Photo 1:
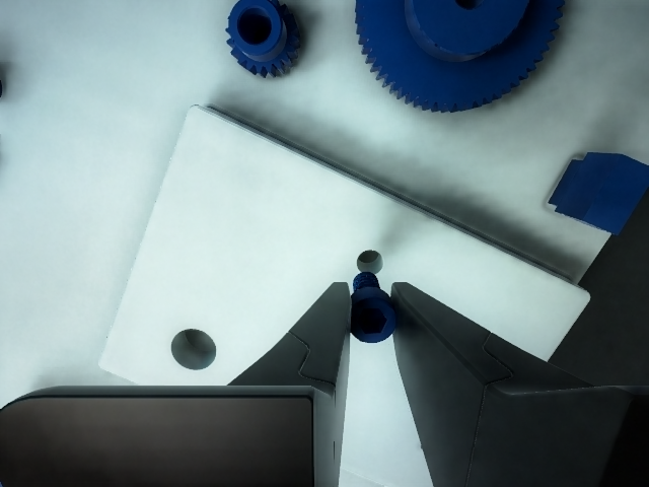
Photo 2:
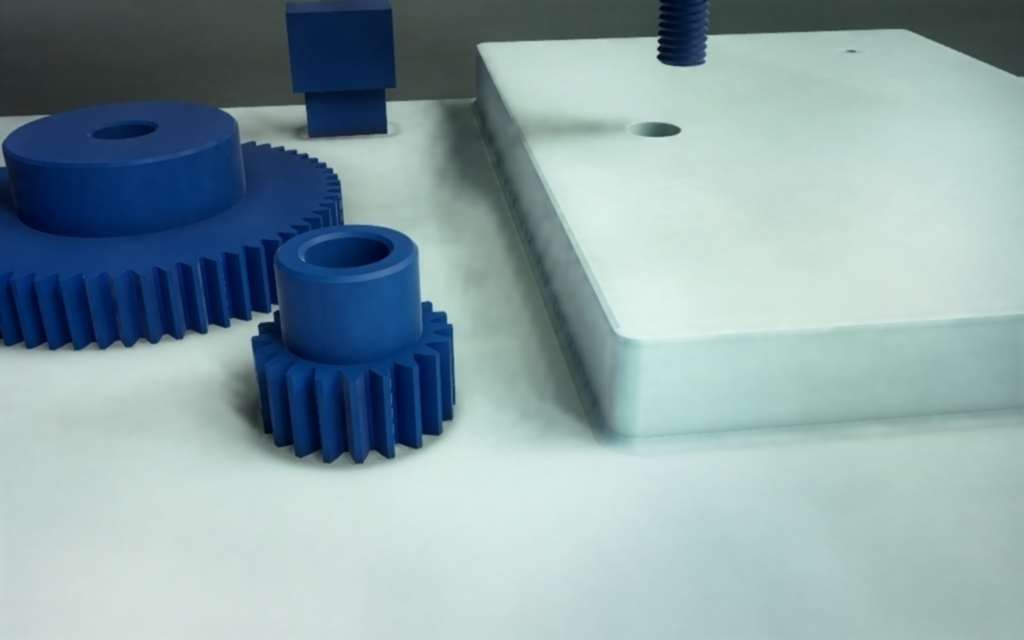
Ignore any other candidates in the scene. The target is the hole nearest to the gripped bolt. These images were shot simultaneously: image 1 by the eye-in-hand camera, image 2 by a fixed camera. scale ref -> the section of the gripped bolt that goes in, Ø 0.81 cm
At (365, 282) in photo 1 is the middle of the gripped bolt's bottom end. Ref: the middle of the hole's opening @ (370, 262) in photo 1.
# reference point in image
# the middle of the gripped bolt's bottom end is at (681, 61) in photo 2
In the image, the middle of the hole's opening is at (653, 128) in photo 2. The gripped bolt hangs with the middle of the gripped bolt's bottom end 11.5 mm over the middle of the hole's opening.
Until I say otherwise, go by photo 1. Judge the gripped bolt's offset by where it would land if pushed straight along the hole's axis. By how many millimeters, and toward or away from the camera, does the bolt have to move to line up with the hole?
2.5 mm toward the camera.

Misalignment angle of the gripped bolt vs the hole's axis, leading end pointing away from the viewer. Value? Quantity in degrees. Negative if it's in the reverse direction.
1

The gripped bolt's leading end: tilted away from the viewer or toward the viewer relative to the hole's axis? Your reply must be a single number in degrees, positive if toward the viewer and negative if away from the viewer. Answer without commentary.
-1

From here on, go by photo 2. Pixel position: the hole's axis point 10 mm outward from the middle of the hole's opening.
(656, 70)

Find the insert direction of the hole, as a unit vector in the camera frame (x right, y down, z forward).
[0.01, 0.90, 0.45]

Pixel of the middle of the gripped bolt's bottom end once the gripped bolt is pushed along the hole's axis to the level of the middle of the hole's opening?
(676, 129)

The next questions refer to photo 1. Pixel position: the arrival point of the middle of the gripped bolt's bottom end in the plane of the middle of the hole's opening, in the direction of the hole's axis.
(363, 271)
